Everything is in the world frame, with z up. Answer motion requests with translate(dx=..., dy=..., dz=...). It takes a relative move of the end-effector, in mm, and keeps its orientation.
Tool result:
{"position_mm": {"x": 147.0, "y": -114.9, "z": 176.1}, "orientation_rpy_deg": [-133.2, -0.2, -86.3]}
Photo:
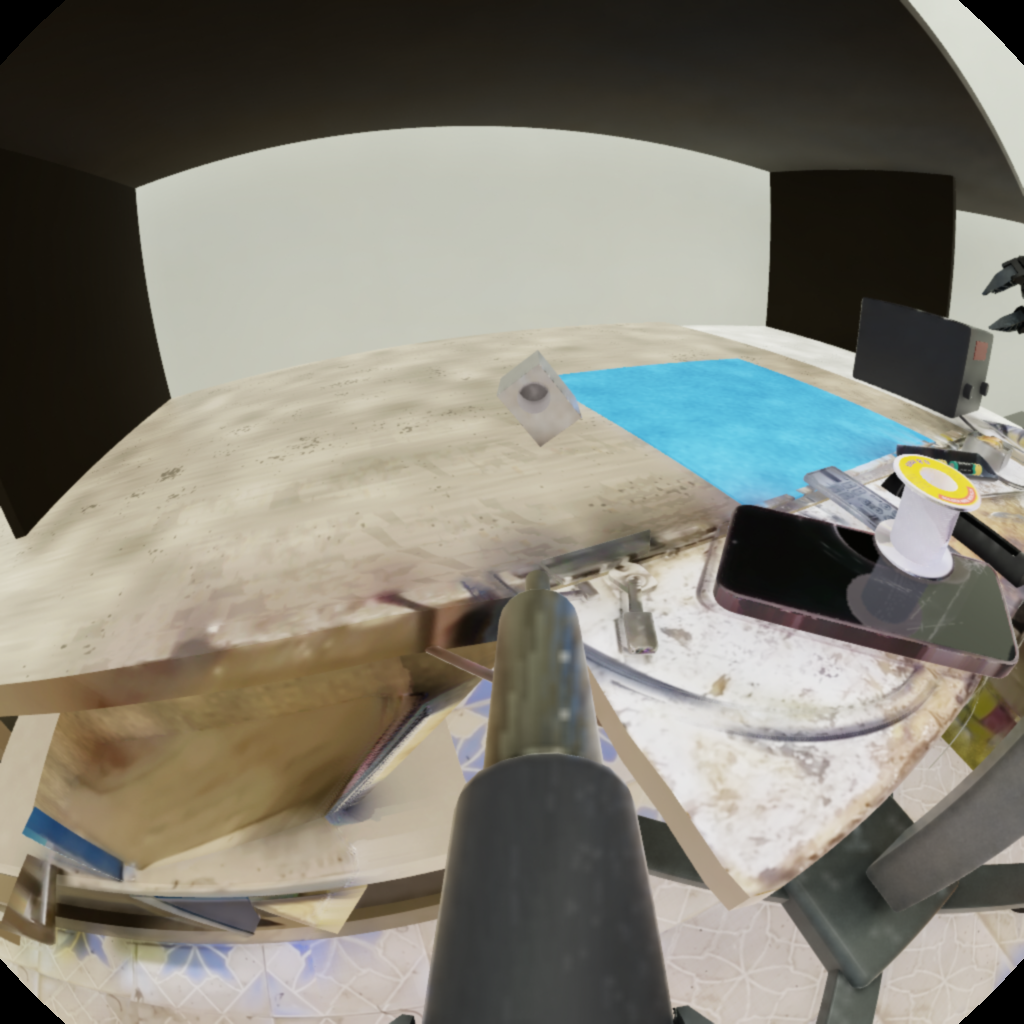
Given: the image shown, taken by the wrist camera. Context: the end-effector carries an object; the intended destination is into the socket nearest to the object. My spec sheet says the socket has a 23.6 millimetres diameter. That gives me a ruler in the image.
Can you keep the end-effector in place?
translate(dx=0.0, dy=0.0, dz=0.0)
